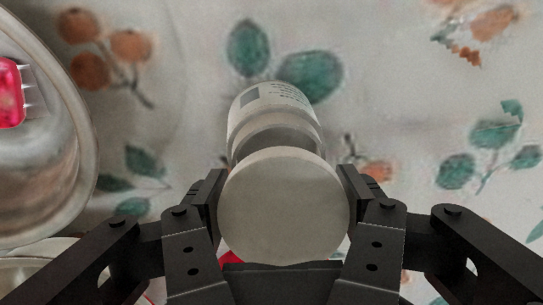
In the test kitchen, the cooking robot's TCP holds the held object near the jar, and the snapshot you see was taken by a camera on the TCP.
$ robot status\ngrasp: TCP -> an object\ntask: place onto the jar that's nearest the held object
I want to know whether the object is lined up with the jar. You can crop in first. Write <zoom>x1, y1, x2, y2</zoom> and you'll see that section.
<zoom>160, 80, 380, 300</zoom>
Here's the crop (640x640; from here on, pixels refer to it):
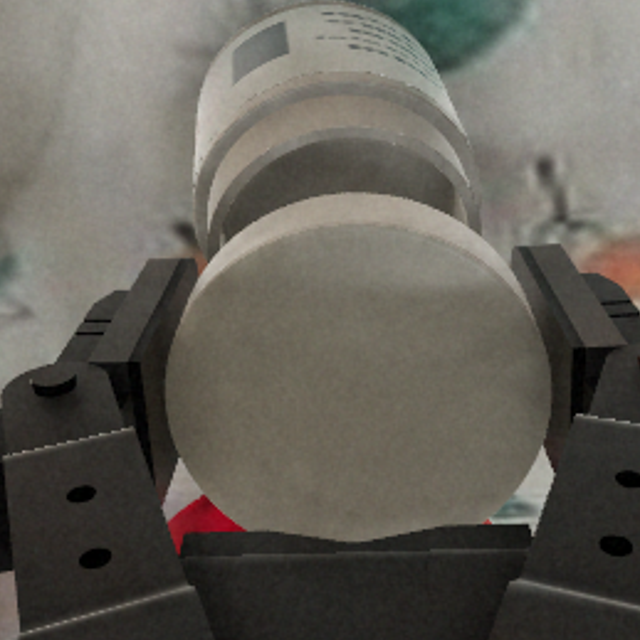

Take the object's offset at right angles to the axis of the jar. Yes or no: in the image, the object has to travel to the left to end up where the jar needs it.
No

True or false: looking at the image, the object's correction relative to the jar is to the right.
True

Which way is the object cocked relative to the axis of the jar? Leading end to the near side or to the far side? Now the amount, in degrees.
far side, 13 deg

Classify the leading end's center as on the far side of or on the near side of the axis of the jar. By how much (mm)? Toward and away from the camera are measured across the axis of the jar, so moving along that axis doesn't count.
far side, 6 mm

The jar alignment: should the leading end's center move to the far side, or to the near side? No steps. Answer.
near side

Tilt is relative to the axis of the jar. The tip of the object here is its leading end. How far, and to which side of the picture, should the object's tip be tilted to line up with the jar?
4° to the left

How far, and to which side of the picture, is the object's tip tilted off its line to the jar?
4° to the right
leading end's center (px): (356, 361)
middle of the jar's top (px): (345, 249)
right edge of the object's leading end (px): (536, 336)
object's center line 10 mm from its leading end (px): (357, 396)
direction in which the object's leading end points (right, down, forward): [0.03, -0.33, 0.94]
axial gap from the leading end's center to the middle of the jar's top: 19 mm
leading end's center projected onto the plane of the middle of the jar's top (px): (343, 284)
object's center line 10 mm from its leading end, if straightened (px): (365, 409)
